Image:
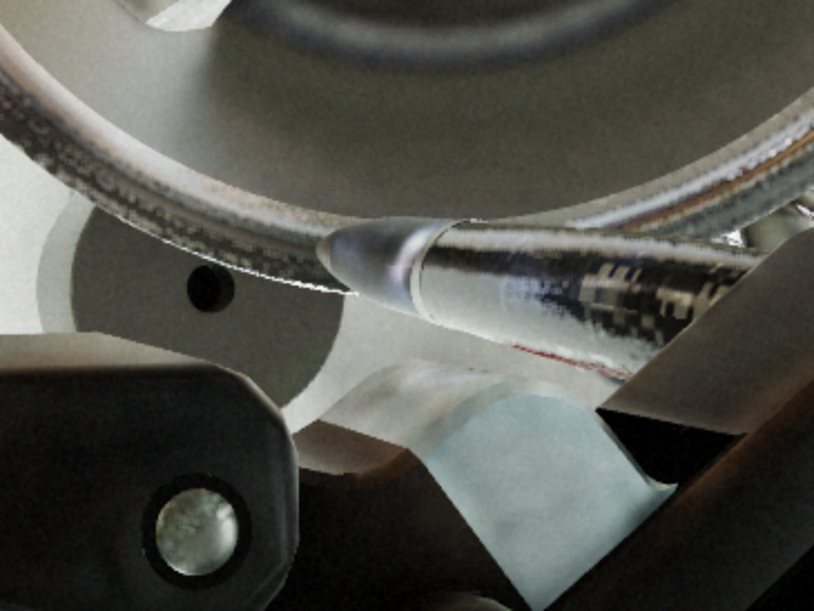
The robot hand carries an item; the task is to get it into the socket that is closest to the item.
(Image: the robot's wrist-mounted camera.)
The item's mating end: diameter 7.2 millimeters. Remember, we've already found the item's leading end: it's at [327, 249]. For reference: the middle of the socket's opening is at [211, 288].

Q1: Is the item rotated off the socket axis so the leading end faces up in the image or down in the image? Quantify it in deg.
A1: 4° up

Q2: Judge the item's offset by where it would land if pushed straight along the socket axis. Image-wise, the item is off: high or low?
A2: High

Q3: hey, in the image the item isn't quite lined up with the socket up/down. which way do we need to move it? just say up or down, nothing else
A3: down

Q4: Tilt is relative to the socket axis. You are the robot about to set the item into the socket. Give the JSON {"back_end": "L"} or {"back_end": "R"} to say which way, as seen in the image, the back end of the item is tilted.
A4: {"back_end": "L"}

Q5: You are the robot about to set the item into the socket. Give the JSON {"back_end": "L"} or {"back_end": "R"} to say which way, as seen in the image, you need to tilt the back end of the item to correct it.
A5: {"back_end": "R"}

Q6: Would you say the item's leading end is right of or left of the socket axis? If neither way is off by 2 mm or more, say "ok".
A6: Left

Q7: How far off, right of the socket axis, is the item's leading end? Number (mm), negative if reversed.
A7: -4
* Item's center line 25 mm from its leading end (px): [386, 260]
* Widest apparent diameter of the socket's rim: 50 px
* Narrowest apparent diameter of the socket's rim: 48 px
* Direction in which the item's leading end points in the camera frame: [-0.21, 0.01, 0.98]
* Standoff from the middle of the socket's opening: 75 mm
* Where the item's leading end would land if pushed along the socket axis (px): [189, 259]
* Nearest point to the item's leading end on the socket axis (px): [355, 286]
